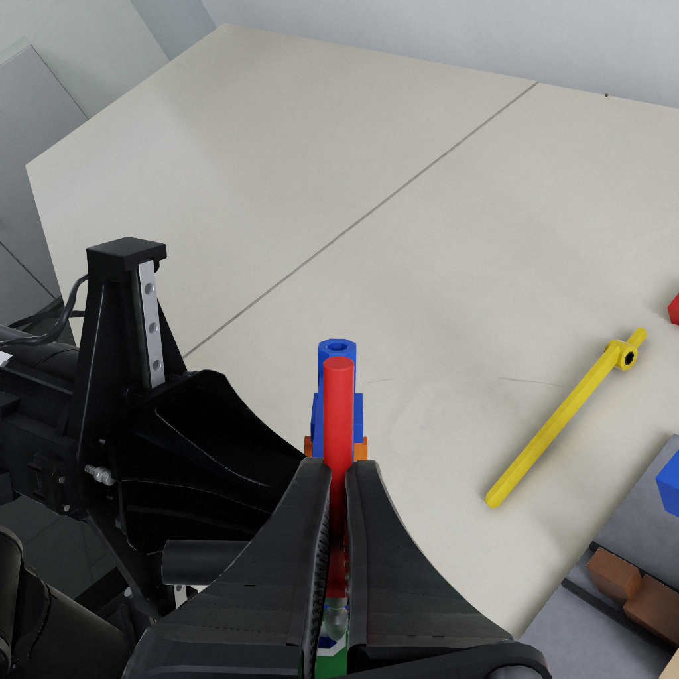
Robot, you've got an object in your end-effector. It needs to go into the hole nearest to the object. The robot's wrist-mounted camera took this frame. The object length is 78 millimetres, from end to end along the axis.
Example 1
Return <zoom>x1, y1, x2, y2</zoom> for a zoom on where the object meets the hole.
<zoom>260, 539, 400, 679</zoom>
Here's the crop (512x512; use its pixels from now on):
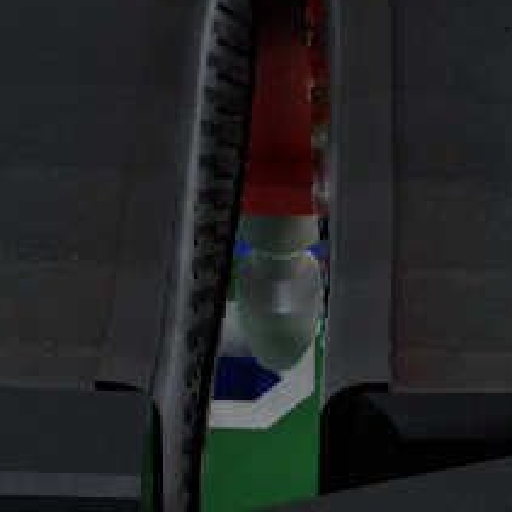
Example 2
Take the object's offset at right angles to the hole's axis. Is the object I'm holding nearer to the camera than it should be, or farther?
It's nearer than it should be.
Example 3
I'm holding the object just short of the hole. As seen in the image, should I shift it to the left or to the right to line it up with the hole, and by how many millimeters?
To the left, 3.0 mm
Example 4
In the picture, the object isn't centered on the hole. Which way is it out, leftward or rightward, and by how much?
Rightward, 3.0 mm
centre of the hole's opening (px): x=235, y=363
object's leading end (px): x=278, y=355
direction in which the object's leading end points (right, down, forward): [-0.01, 0.90, 0.43]
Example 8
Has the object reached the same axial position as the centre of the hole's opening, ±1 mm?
no
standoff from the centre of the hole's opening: 2.7 mm
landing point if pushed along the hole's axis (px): x=278, y=384
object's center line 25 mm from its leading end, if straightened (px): x=284, y=76
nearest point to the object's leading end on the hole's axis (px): x=236, y=335
